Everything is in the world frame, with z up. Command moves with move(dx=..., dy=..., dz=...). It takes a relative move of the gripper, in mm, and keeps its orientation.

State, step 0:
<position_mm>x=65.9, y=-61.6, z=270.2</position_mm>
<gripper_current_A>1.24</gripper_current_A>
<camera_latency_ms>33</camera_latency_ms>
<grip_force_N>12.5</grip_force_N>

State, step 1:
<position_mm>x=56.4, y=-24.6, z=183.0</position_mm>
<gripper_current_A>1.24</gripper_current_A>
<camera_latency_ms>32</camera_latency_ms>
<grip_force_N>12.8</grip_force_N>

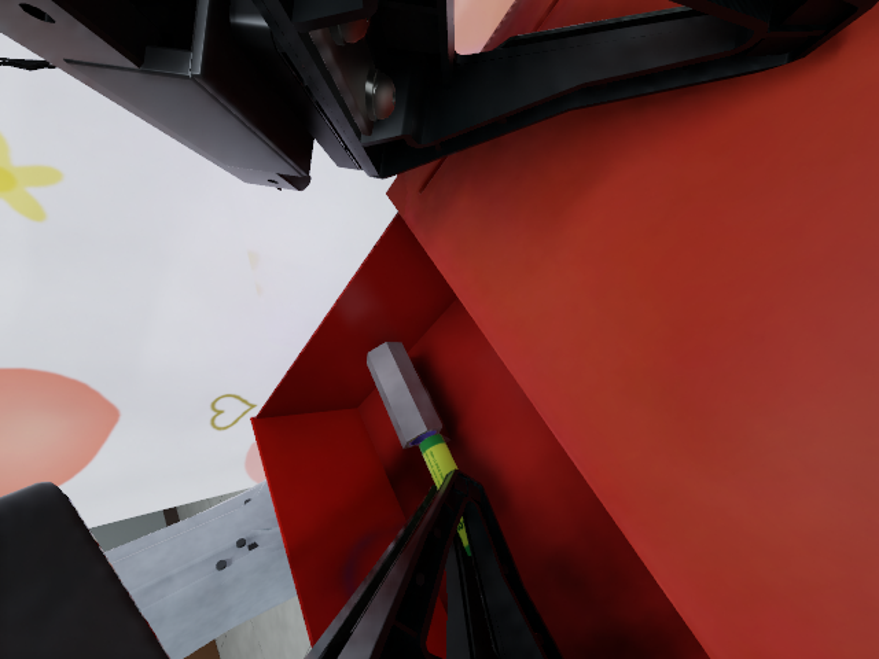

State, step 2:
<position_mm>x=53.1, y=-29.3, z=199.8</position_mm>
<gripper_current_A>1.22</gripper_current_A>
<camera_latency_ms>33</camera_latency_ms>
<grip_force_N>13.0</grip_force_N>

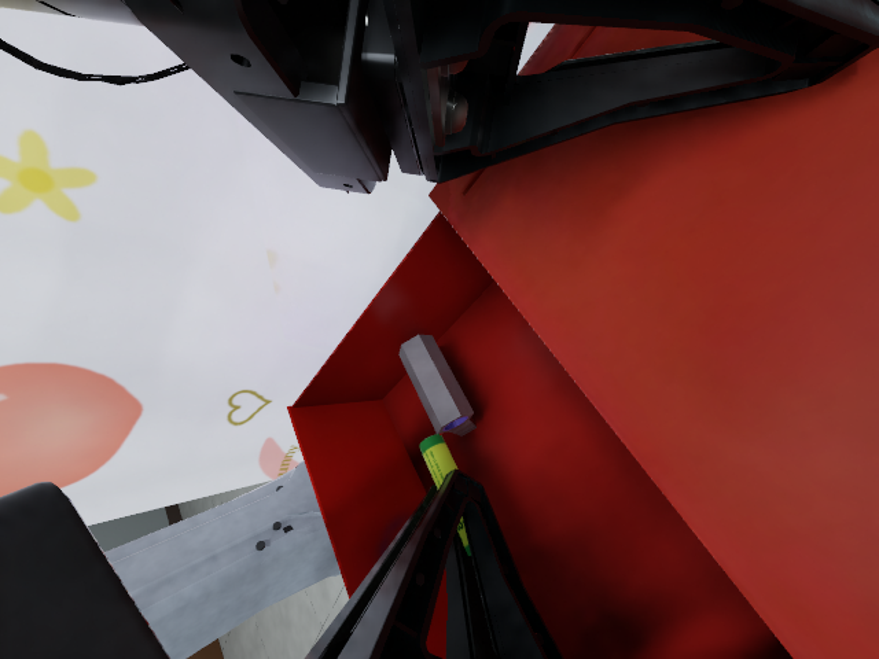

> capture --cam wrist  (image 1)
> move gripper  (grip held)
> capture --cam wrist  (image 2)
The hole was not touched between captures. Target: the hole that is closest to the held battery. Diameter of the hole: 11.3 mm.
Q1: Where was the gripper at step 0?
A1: x=65.9, y=-61.6, z=270.2

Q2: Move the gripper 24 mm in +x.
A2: move(dx=24.0, dy=0.0, dz=0.0)
